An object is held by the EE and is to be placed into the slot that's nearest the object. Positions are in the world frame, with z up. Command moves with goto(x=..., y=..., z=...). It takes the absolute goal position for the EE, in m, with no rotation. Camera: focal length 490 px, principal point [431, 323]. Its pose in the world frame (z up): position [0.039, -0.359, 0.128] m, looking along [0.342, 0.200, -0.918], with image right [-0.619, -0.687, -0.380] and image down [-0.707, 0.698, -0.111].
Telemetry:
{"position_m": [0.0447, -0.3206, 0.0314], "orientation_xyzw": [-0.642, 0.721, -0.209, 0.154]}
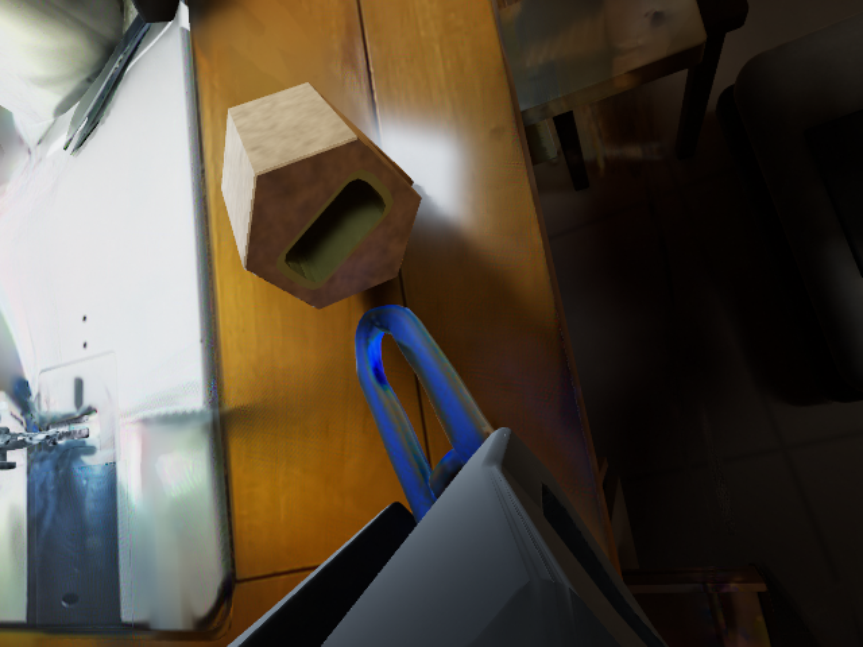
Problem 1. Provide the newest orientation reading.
[-0.642, 0.721, -0.209, 0.154]
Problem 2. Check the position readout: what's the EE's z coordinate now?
0.0314 m
